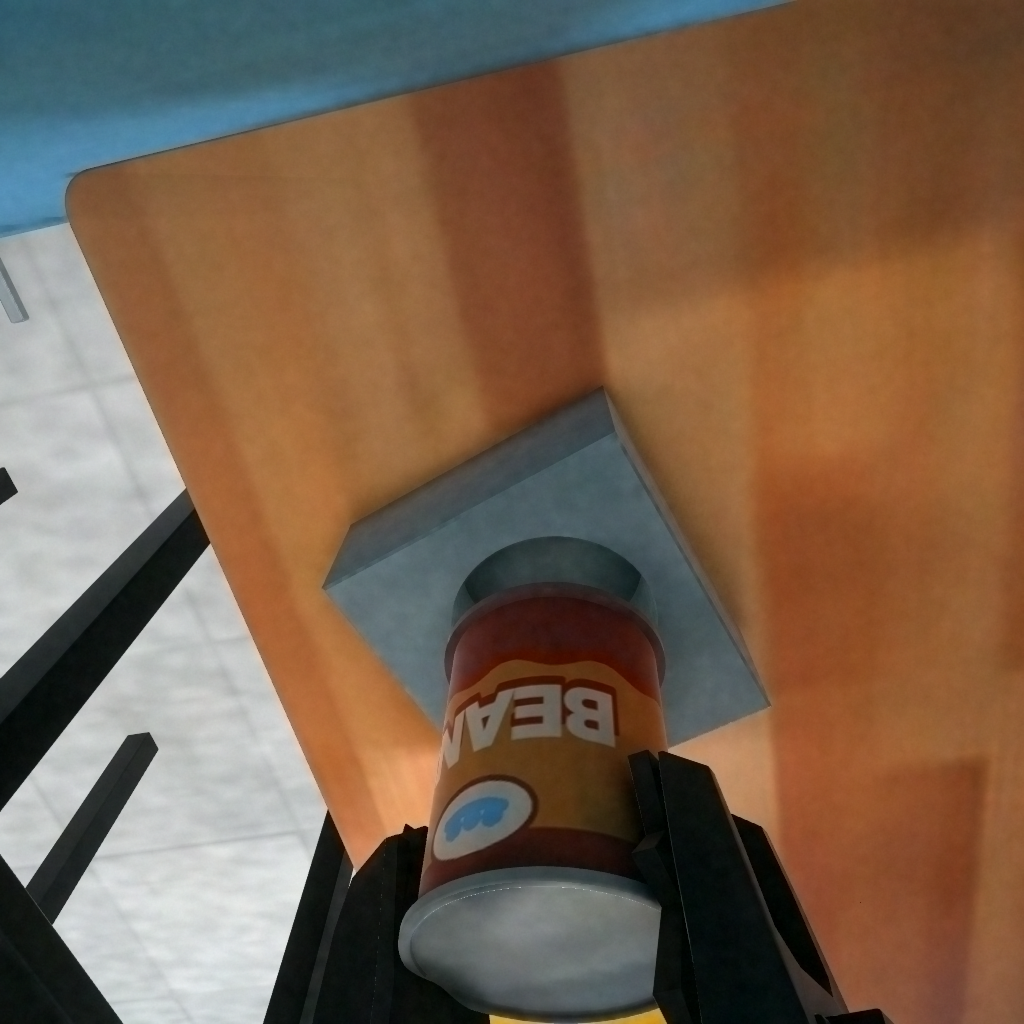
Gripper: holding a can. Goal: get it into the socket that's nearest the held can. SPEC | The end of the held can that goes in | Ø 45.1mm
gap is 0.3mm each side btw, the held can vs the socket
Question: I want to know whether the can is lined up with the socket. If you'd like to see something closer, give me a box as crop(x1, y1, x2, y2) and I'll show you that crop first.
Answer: crop(280, 404, 900, 1024)
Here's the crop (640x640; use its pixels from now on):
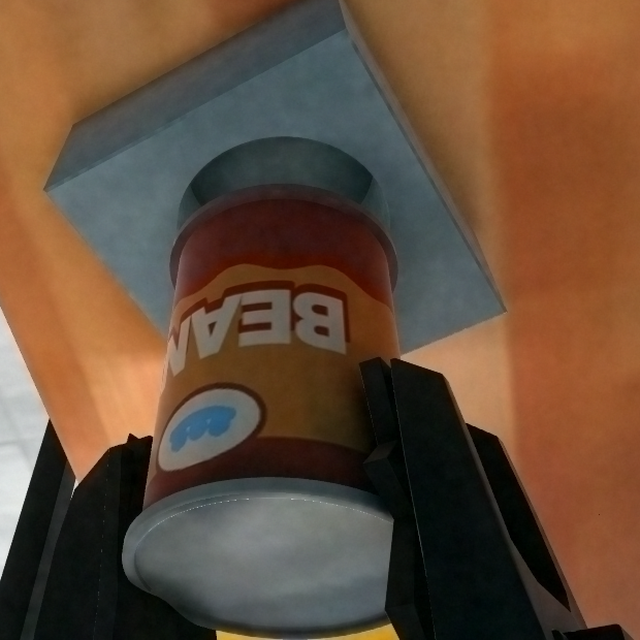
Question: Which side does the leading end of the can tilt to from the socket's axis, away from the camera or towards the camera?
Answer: towards
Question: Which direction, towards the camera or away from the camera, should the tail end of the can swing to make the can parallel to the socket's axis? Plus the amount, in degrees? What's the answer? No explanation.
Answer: towards, 10°
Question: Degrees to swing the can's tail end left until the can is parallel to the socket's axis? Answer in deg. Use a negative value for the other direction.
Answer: -2
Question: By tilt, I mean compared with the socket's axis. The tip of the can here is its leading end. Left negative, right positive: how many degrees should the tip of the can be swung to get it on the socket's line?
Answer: -2°
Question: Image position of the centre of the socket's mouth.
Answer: [283, 230]
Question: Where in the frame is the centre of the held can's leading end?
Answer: [282, 268]
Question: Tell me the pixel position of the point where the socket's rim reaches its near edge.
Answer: [279, 136]
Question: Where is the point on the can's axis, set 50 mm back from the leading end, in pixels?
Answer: [281, 520]
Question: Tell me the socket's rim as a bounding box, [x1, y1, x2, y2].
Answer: [176, 136, 389, 312]
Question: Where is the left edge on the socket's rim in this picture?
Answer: [177, 233]
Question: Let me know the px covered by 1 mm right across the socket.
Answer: 4.7
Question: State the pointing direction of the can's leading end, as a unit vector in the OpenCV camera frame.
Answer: [0.05, -0.59, 0.80]
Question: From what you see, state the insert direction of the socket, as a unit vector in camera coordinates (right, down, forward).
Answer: [0.02, -0.45, 0.89]
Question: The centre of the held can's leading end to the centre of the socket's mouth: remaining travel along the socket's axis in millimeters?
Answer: 13 mm
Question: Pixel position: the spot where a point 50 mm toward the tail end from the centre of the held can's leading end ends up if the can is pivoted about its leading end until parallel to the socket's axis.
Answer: [291, 486]
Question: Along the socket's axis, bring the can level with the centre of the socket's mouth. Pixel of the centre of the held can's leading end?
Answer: [281, 230]
